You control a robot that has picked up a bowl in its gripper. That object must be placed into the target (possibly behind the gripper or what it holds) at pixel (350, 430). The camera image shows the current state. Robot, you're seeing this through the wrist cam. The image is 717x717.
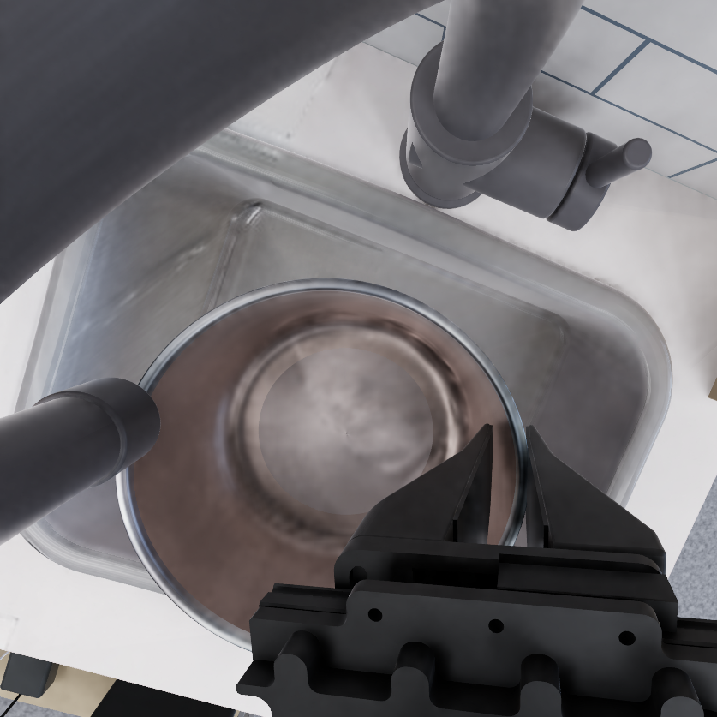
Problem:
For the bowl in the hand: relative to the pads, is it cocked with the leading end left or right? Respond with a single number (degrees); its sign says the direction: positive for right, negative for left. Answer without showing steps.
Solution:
-13.1

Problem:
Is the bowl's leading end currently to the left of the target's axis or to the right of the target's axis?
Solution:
left

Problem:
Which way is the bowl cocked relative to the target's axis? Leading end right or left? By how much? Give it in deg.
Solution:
0.7 degrees right
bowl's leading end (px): (347, 432)
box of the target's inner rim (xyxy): [6, 115, 679, 679]
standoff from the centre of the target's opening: 3.2 mm
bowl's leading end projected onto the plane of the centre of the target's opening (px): (348, 430)
